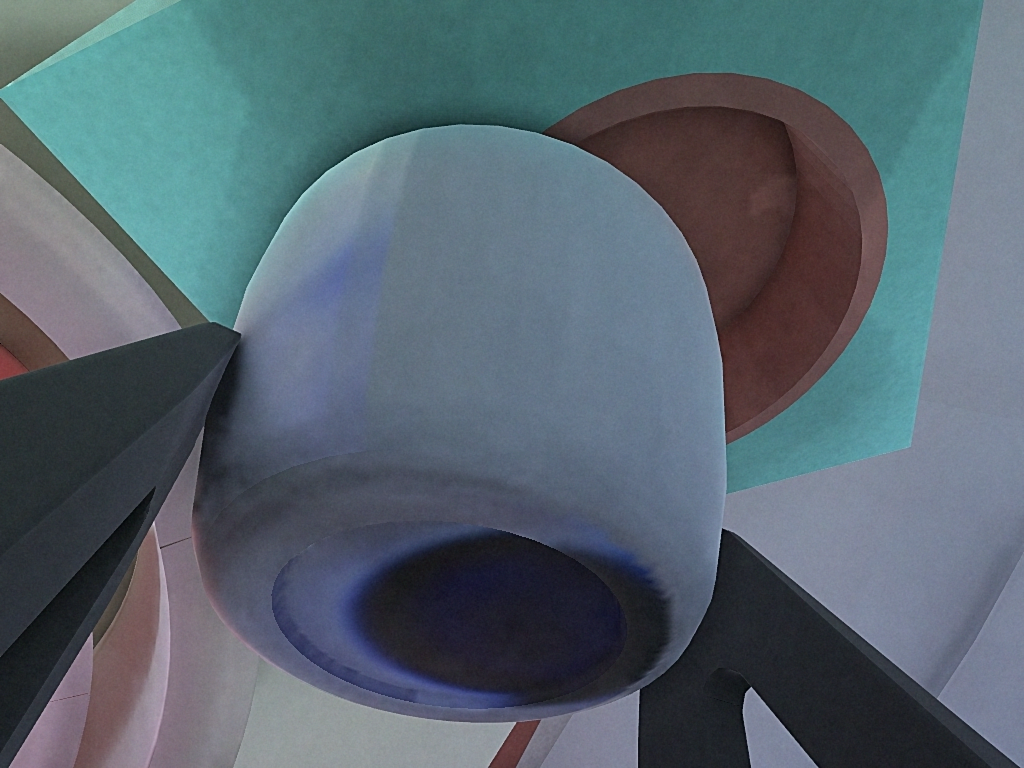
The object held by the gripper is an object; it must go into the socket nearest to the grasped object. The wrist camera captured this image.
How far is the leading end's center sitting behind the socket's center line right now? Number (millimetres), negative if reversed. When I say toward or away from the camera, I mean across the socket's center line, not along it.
-9
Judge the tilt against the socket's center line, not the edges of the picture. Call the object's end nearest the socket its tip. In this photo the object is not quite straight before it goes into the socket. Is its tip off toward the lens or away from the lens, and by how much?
Away from the lens, 4°
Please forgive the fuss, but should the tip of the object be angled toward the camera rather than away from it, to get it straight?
Yes
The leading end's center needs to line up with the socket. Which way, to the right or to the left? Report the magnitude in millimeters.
26 mm right
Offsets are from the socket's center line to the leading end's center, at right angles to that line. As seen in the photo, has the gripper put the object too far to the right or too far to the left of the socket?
It has put it too far to the left.
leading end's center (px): (475, 371)
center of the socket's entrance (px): (643, 335)
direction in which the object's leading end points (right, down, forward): [0.05, -0.67, 0.75]
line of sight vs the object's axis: 41°
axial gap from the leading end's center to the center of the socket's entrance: 10 mm
